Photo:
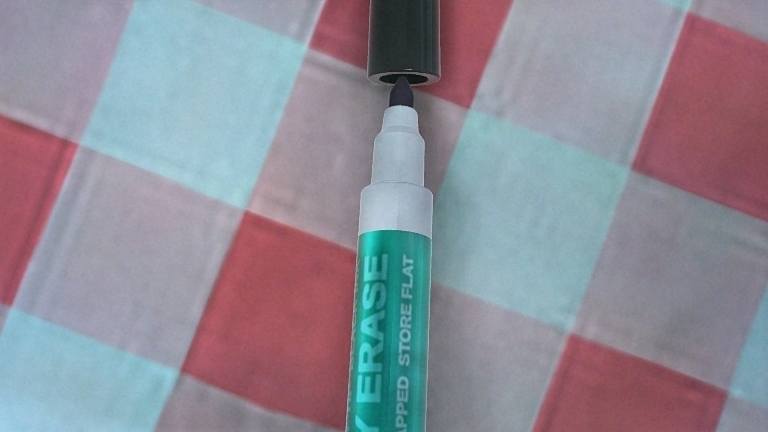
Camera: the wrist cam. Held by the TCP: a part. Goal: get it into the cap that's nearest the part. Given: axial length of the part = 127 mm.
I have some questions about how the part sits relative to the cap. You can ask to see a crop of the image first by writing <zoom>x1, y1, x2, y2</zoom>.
<zoom>330, 20, 520, 210</zoom>
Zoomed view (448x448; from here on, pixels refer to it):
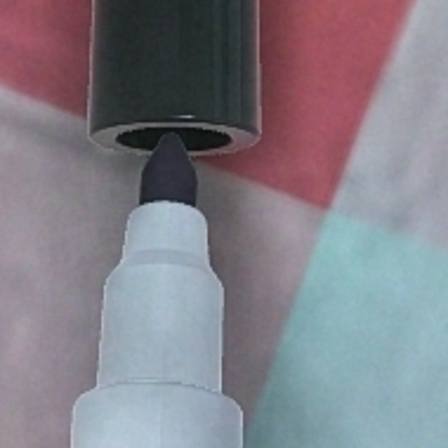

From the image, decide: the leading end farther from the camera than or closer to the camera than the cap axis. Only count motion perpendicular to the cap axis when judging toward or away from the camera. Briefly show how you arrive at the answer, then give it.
Leading end at (171, 135), cap at (173, 139)
Gap along the axis ≈ 1.1 mm
Pushed straight in, it lands at (171, 123)
Its miss has a component of 16.4 px closer to the camera
Scale that way ≈ 2.31 px/mm
Offset = 16.4 / 2.31 = 7.1 mm
Answer: Closer

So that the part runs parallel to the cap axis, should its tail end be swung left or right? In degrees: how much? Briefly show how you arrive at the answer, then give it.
Leading end at (171, 135)
20 mm back along its center line: (161, 340)
If it were straight, that would be at (167, 354)
The difference has a component of 6.3 px left
At about 11.23 px/mm, that's 6.3 / 11.23 = 0.6 mm
Its tail end leans asin(0.6 / 20) = 2° that way, so its leading end points right
Answer: Right, 2 degrees

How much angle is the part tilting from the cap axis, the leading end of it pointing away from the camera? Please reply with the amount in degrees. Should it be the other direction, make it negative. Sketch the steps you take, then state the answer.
If it were straight, the part would be seen about 78° from end-on
It's seen about 62° from end-on
Its tail end leans 78 - 62 = 16° closer to the camera, so its leading end points farther from the camera
Answer: +16
